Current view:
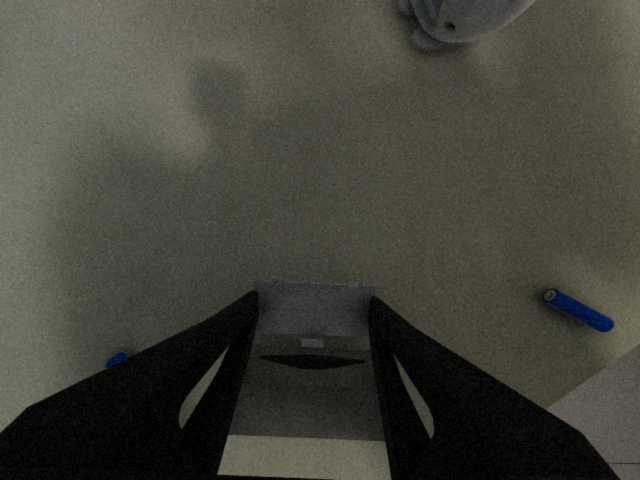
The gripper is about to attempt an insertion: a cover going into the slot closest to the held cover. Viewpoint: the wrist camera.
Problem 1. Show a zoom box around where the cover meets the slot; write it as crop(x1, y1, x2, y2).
crop(180, 180, 430, 430)
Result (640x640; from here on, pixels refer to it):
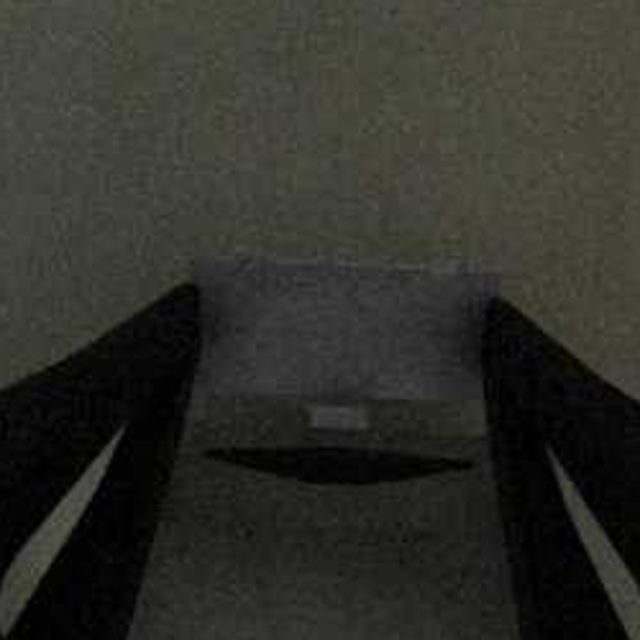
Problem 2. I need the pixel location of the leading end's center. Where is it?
(338, 419)
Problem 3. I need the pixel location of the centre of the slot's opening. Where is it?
(338, 465)
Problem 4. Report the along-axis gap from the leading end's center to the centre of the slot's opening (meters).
0.0213
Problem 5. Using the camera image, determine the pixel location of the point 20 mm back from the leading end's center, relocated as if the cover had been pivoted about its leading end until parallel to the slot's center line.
(342, 333)
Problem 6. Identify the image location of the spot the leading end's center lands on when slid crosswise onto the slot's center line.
(341, 387)
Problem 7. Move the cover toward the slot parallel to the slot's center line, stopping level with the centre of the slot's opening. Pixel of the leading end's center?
(335, 502)
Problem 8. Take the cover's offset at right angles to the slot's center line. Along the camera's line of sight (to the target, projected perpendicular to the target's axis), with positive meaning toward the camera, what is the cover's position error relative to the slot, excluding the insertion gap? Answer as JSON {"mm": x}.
{"mm": 10.1}
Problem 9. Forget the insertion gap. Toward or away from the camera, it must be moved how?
Away from the camera
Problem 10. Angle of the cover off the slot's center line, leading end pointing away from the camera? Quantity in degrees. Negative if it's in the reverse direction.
5.2
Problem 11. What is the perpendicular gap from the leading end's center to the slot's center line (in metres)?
0.0101
